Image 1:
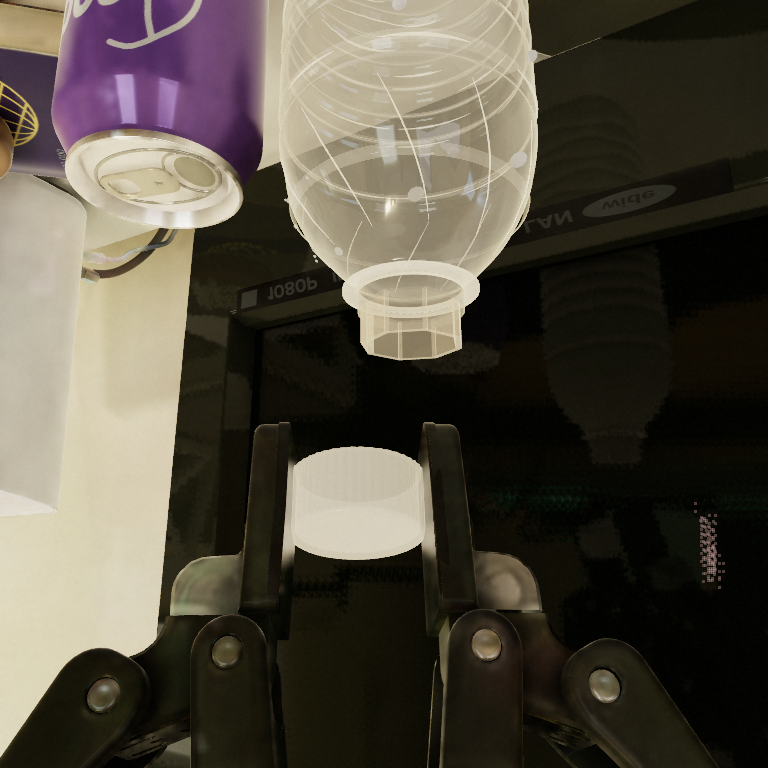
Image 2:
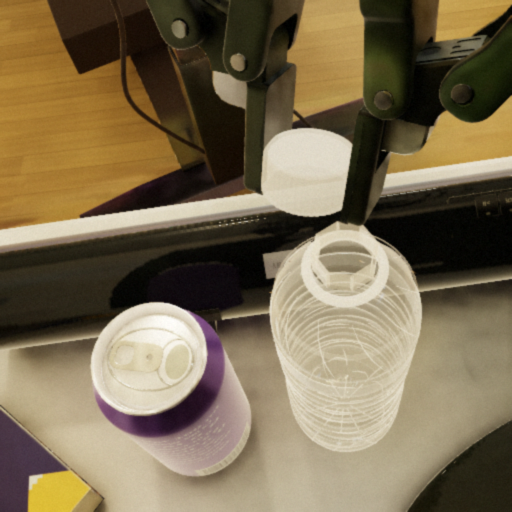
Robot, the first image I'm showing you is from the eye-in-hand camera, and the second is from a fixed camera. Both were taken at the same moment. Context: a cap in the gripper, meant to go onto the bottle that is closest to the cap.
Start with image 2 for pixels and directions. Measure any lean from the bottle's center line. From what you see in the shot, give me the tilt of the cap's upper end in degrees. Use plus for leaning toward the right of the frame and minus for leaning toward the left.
8°

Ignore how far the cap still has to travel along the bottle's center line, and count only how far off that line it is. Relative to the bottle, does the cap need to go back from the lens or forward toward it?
Forward toward the lens, 5.0 mm.

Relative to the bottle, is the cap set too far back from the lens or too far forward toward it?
Too far back from the lens, 5.0 mm.

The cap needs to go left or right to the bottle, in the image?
Right

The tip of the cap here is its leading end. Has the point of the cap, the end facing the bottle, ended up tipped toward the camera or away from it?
Toward the camera
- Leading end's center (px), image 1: [357, 478]
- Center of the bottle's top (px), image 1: [412, 345]
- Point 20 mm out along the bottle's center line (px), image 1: [414, 431]
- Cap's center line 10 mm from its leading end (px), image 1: [357, 521]
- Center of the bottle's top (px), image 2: [345, 249]
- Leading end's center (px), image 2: [307, 188]
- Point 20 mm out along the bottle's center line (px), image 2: [345, 217]
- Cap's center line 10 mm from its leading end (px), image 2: [310, 161]
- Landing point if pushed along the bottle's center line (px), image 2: [311, 238]
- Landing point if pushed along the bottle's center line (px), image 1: [357, 345]
